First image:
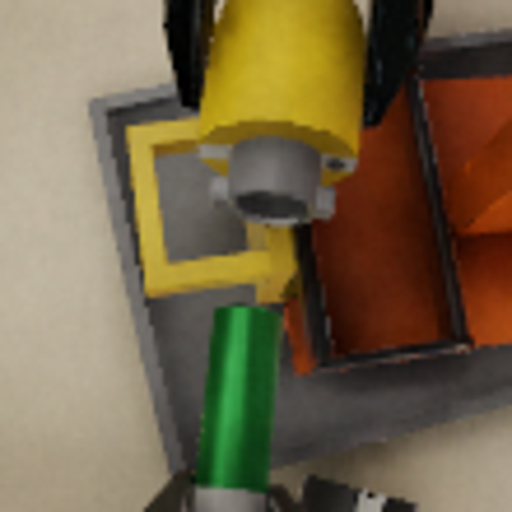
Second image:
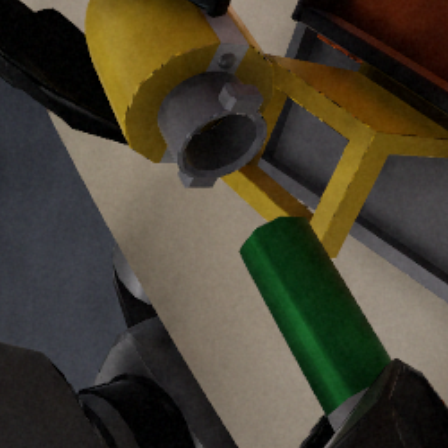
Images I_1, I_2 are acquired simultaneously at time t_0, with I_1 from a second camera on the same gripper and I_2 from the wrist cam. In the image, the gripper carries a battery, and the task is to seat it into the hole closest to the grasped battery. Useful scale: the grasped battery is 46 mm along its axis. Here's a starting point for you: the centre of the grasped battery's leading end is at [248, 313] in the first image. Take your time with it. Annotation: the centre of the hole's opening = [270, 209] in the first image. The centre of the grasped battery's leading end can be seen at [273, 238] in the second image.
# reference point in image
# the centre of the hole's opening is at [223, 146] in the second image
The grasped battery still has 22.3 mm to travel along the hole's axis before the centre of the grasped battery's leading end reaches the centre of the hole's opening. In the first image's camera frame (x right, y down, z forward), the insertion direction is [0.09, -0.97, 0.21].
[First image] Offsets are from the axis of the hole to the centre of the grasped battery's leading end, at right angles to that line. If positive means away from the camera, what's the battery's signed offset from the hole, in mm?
+2.0 mm
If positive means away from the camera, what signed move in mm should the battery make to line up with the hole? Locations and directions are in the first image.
-2.0 mm
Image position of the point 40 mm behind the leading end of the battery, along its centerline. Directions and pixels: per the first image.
[228, 511]
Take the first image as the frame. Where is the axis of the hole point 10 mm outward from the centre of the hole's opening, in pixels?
[266, 254]
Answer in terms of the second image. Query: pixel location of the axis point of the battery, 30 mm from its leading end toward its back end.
[348, 371]
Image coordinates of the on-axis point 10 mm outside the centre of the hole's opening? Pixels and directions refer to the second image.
[243, 182]
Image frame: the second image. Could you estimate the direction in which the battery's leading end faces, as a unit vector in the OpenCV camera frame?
[-0.46, -0.76, 0.45]
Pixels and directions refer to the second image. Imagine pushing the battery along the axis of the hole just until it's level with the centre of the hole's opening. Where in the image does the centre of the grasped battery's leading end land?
[226, 155]
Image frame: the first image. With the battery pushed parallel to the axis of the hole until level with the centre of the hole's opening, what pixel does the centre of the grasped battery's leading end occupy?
[259, 211]
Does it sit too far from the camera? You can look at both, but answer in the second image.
Yes.
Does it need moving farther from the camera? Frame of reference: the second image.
No.
